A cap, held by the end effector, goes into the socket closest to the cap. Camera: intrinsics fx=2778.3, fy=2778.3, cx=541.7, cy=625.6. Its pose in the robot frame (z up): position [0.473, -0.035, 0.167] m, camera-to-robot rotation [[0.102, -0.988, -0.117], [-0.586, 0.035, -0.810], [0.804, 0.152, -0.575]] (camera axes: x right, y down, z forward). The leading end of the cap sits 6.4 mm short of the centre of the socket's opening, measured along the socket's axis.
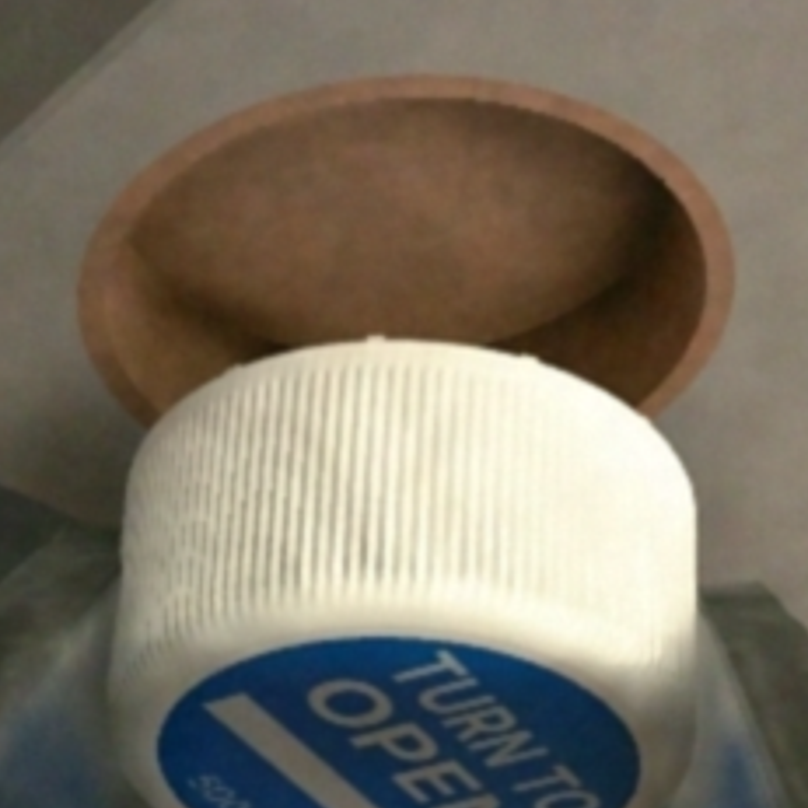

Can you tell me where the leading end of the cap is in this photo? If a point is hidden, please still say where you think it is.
(412, 512)
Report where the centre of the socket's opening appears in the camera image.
(409, 308)
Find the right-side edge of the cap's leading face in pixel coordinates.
(694, 515)
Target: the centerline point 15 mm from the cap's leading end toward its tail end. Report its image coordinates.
(399, 754)
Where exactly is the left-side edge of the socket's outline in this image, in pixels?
(108, 329)
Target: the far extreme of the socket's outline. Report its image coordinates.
(421, 485)
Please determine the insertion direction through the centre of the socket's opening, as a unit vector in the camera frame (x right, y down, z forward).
[-0.08, -0.83, 0.54]
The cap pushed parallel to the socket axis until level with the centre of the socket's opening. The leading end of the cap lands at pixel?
(405, 418)
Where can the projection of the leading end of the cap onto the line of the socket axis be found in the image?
(416, 405)
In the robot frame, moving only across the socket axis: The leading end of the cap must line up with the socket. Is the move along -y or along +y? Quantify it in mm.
+y, 5.8 mm
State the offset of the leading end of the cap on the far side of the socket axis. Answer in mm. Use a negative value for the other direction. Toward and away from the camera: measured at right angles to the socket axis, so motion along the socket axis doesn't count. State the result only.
+9.3
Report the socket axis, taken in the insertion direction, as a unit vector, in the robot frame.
[0.75, -0.42, -0.51]
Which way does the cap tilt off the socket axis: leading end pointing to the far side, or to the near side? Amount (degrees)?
near side, 0.2 degrees
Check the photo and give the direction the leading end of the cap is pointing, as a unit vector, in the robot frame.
[0.77, -0.48, -0.43]
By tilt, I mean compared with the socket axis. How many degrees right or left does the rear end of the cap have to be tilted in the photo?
5.7° right.
